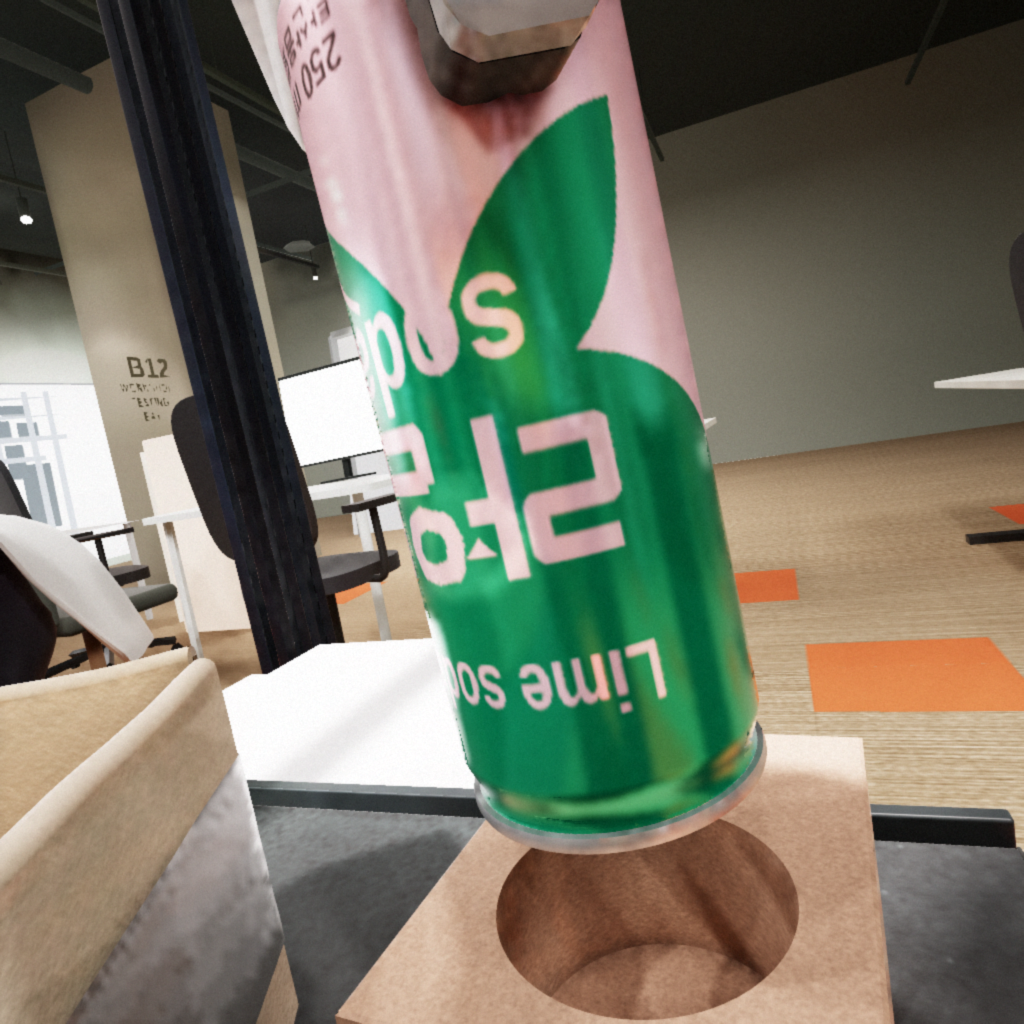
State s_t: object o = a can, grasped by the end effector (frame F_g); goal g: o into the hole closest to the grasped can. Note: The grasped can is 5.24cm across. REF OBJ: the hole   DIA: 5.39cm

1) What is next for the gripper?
Tilt the can's top 3° to the right, pivoting on its bottom. Move the can 1 mm to the right. Then slide it straight in.
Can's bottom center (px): (616, 761)
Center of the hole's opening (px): (640, 891)
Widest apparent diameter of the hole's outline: 303 px
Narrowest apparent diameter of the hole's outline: 211 px
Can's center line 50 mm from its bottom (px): (554, 492)
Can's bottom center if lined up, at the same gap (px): (619, 762)
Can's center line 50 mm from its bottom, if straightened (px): (572, 488)
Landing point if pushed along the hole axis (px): (637, 890)
